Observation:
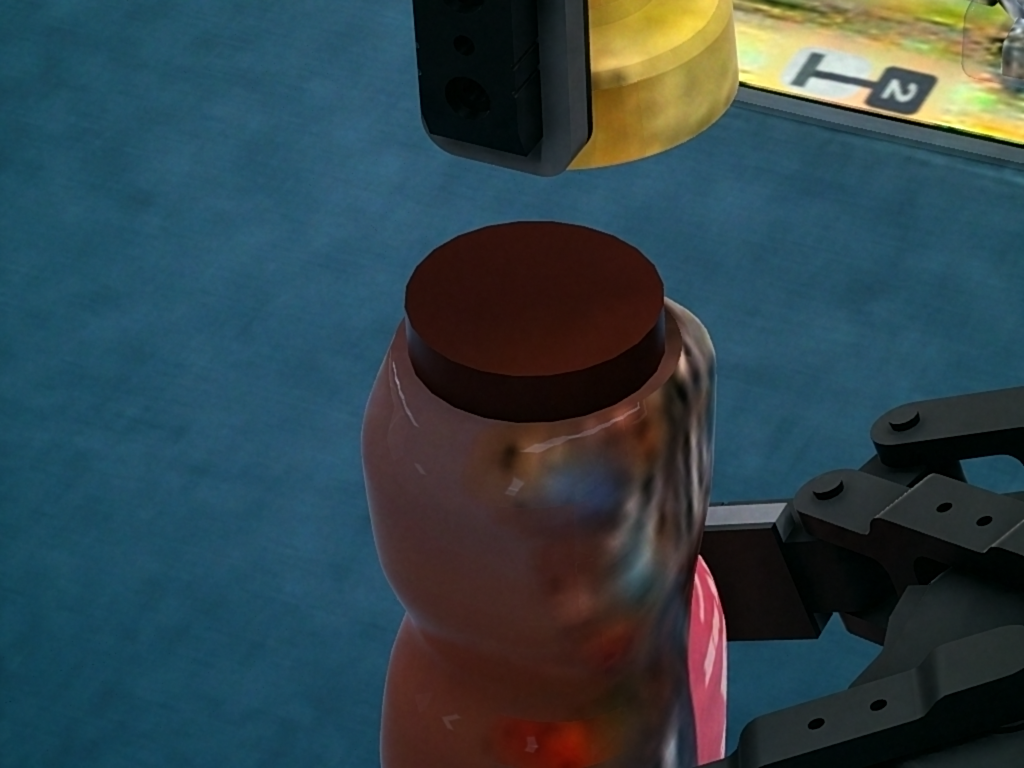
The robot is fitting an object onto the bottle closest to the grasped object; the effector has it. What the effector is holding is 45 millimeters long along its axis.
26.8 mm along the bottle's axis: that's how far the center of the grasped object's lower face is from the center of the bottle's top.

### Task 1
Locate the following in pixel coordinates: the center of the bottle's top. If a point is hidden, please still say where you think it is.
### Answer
x=533, y=294

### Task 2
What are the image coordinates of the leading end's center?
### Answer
x=587, y=93

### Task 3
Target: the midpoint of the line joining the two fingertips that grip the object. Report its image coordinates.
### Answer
x=582, y=28

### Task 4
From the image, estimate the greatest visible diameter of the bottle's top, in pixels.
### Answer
259

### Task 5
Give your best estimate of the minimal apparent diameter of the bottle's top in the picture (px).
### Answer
155

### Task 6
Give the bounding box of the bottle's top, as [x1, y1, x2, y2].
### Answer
[404, 218, 663, 376]

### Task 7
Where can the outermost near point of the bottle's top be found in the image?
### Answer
x=535, y=376

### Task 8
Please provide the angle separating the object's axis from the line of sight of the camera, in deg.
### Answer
59

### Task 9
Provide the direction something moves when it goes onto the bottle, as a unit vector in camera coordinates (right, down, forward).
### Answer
[0.04, 0.78, 0.62]

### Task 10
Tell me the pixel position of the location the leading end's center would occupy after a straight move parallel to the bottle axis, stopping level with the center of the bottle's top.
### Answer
x=592, y=249

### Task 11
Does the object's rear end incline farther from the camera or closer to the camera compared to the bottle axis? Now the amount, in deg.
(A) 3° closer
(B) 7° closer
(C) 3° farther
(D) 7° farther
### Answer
C

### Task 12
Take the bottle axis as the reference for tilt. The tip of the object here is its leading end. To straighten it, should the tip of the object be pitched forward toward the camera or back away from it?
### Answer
The tip should be pitched back away from the camera.

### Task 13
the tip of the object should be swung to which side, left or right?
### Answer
left

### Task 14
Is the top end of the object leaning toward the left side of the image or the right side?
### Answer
Left side

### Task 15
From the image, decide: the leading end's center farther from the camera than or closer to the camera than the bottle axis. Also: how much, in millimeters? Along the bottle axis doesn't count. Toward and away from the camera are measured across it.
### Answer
10.3 mm farther

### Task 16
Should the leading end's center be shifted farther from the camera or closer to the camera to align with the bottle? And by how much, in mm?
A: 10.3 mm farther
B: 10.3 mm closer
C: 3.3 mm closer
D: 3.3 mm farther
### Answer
B

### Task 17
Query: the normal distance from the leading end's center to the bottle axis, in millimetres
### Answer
13.4
